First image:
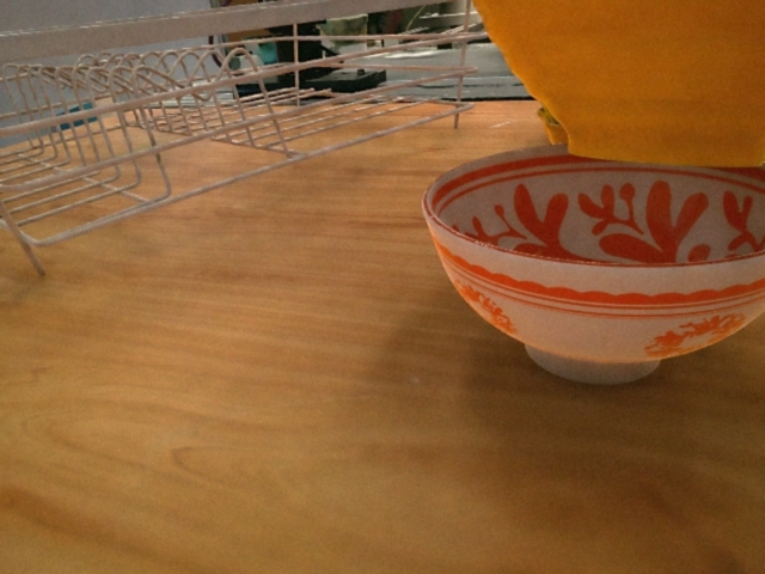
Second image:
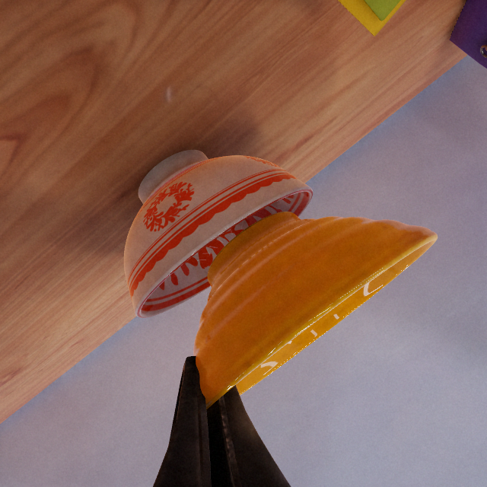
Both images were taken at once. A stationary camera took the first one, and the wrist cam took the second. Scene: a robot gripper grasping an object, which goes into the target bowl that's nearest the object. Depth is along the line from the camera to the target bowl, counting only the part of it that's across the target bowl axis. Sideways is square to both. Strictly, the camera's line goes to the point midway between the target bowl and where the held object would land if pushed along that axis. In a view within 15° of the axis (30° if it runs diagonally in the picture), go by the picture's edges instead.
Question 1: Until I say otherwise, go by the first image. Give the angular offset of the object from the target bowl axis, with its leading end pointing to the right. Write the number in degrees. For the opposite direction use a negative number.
-3
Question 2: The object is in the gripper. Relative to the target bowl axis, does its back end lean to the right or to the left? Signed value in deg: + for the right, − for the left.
3
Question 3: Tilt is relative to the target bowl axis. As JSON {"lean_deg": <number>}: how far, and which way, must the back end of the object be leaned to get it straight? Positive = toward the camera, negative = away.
{"lean_deg": 12}
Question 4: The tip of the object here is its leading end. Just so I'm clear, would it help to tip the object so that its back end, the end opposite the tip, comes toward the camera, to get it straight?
Yes
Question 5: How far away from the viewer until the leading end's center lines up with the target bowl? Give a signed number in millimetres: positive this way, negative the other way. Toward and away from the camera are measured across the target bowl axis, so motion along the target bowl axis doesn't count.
-12.3
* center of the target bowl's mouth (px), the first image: (605, 188)
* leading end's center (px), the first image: (659, 157)
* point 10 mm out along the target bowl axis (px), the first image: (608, 157)
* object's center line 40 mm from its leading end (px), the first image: (683, 19)
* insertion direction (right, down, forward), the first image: [0.09, 0.88, 0.46]
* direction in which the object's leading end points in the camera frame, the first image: [-0.04, 0.95, 0.30]
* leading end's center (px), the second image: (253, 250)
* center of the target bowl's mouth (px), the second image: (230, 257)
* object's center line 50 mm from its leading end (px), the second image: (316, 332)
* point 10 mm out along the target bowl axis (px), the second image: (240, 271)
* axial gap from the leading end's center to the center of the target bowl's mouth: 6.7 mm
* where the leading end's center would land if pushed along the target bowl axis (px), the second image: (246, 240)
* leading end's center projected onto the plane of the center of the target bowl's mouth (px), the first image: (656, 178)
